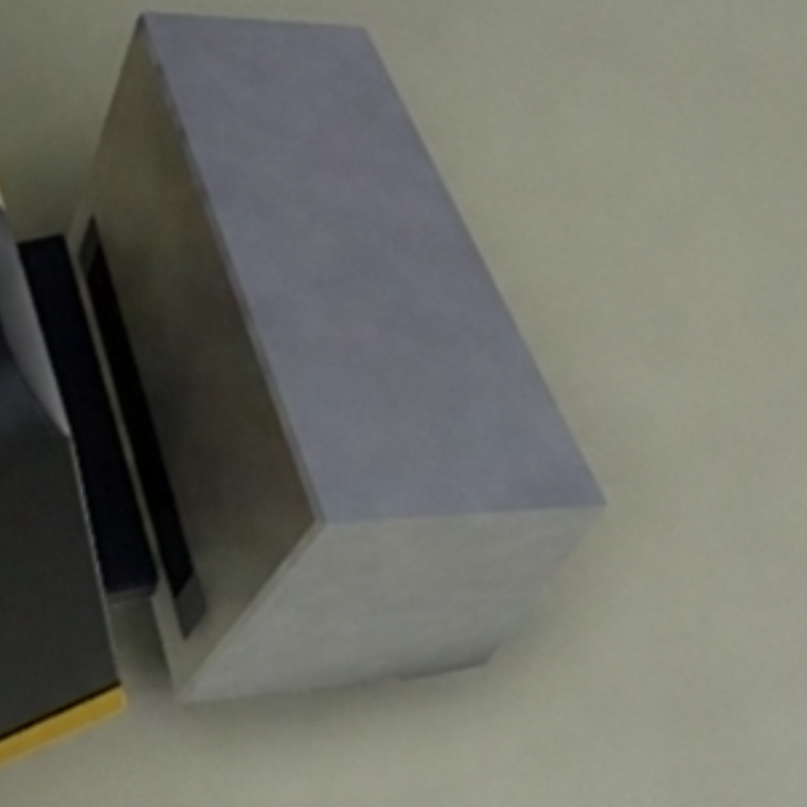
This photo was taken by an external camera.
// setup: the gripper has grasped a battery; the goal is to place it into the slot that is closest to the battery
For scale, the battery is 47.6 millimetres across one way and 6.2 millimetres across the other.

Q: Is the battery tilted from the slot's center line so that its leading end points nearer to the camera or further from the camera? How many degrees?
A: Nearer, 12.0°

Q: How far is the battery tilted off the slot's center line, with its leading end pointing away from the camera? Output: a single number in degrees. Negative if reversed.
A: -12.0

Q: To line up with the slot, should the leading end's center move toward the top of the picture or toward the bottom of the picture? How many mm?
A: Down, 0.6 mm

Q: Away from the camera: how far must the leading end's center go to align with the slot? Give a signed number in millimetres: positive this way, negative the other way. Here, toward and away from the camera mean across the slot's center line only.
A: -0.9

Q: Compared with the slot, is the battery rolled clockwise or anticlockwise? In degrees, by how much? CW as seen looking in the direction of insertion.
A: Clockwise, 7.4°

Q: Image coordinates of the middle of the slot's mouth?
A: (134, 409)

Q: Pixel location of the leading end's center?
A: (109, 405)

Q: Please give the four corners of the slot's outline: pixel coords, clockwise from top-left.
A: (99, 241), (194, 572), (174, 601), (86, 278)

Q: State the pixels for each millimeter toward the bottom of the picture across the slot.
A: 8.3

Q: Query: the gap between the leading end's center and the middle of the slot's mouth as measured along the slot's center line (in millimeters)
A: 2.9 mm

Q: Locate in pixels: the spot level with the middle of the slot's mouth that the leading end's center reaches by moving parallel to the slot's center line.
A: (131, 404)

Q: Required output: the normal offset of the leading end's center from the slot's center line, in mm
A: 1.1 mm
